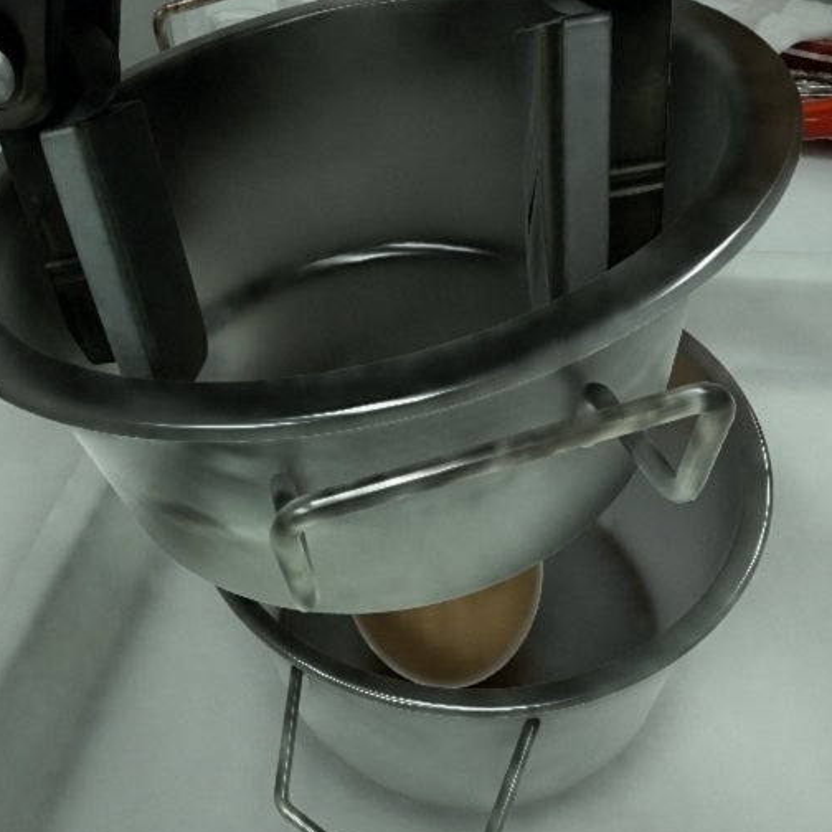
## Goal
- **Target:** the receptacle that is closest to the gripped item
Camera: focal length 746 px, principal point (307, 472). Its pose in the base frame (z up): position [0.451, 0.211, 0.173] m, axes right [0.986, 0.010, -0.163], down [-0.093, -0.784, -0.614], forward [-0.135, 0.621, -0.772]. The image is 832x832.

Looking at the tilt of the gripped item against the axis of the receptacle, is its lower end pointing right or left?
right
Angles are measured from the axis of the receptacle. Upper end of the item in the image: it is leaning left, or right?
left
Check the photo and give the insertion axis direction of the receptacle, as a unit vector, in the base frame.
[0.00, 0.00, -1.00]
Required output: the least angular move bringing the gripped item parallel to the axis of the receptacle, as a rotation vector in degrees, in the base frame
[3, 3, 0]
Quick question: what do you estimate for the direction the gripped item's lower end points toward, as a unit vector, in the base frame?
[0.05, -0.06, -1.00]
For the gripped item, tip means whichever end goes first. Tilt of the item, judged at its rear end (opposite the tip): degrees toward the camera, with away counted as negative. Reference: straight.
-3.4°
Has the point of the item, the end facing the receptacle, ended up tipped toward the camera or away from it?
Toward the camera
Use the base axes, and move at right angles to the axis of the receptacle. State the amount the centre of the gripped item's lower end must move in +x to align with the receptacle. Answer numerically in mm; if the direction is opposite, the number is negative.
+13.5
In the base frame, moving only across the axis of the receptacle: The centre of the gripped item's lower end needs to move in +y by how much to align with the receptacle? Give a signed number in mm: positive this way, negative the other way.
-2.0
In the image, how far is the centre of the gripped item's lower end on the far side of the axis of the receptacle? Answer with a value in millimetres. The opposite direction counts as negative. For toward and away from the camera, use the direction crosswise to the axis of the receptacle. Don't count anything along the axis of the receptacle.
+1.6
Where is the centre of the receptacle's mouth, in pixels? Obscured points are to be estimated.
(457, 438)
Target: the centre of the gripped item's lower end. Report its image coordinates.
(373, 398)
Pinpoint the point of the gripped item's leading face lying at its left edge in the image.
(140, 427)
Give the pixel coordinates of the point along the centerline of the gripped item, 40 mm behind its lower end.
(328, 169)
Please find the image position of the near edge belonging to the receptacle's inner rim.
(487, 689)
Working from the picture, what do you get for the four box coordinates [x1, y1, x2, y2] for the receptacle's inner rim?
[206, 274, 746, 686]
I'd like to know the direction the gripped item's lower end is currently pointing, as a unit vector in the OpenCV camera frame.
[0.21, 0.66, 0.73]
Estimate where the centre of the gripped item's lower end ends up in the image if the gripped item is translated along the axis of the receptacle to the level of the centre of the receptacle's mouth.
(379, 437)
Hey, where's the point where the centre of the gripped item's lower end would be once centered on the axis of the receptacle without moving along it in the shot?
(457, 398)
